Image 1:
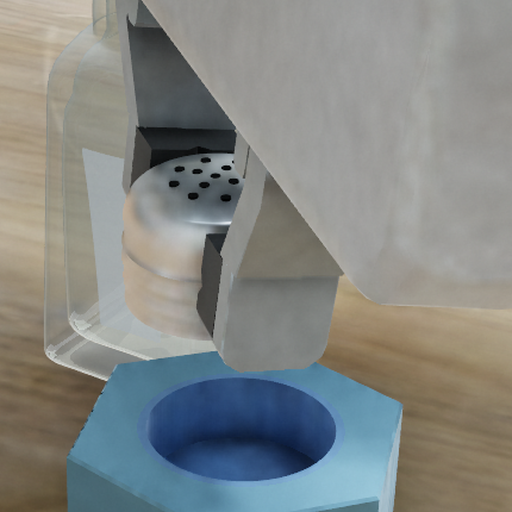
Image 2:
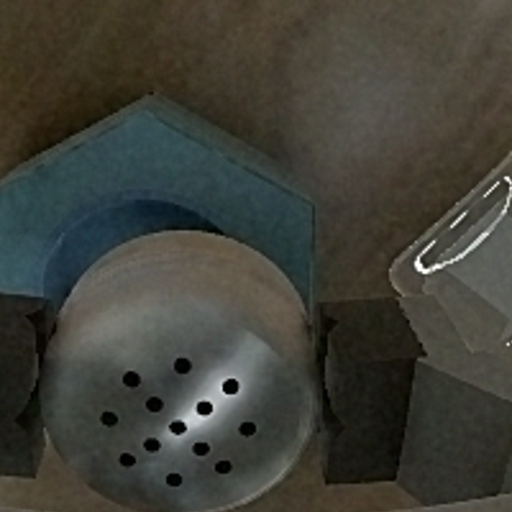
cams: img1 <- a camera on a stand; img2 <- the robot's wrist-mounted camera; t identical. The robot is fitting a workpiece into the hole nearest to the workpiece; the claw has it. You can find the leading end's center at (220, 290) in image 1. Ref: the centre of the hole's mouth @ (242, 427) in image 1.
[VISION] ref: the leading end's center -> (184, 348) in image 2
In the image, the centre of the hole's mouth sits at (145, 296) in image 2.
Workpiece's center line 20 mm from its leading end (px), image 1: (216, 188)
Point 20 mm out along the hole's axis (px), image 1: (245, 331)
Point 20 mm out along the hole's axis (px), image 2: (134, 348)
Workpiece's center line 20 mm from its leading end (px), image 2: (178, 417)
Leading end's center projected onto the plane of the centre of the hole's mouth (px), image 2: (187, 283)
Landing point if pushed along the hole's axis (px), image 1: (216, 409)
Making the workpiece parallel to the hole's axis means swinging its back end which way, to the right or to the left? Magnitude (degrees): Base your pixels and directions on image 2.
Right, 1 deg
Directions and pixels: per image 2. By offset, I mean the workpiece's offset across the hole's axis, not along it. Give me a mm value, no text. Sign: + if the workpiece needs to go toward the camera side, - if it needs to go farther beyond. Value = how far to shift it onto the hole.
-3.3
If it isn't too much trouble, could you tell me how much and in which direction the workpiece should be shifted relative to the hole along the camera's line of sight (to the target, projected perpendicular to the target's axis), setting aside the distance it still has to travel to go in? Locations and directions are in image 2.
3.3 mm away from the camera
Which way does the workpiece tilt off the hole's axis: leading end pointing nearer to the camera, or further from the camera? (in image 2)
Further
